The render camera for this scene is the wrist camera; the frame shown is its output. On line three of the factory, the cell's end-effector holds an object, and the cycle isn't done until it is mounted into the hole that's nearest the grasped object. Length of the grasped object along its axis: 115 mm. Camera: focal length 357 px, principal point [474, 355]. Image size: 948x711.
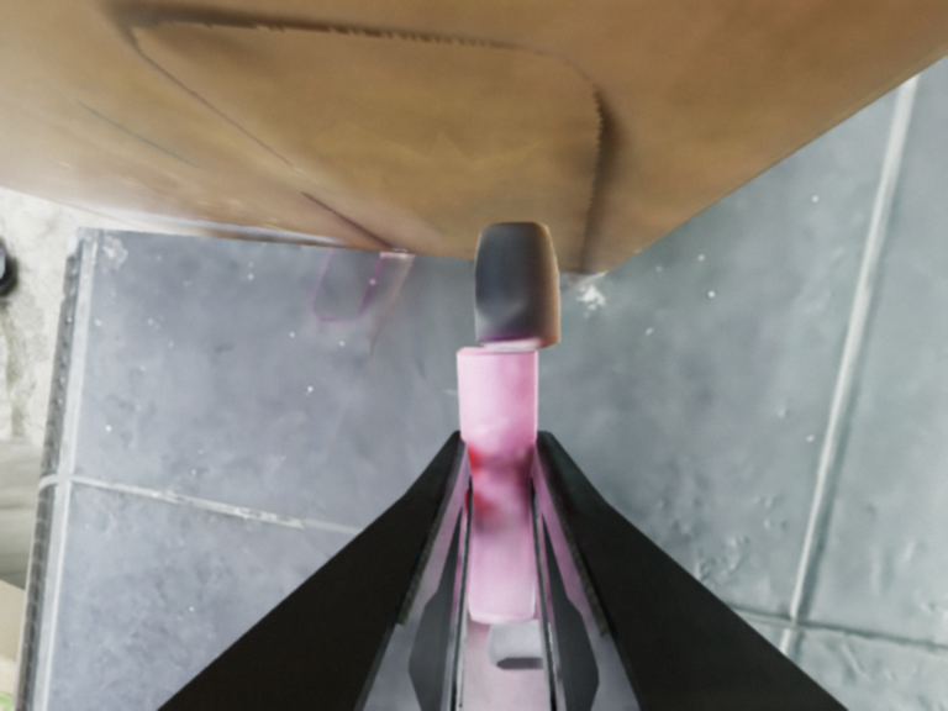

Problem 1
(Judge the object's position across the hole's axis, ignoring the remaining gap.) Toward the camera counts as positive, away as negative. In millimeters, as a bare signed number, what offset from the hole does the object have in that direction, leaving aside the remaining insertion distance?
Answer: -8
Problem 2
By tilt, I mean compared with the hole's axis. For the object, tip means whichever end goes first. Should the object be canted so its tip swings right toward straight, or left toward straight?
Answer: Right
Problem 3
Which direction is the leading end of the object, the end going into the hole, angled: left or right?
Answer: left
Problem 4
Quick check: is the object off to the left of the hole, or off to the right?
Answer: It's off to the left.
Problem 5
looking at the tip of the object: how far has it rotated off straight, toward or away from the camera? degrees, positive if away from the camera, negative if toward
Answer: -13°
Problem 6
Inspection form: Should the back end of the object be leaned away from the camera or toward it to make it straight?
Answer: The back end should be leaned 13° toward the camera.
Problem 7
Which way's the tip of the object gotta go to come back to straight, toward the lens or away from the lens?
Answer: Away
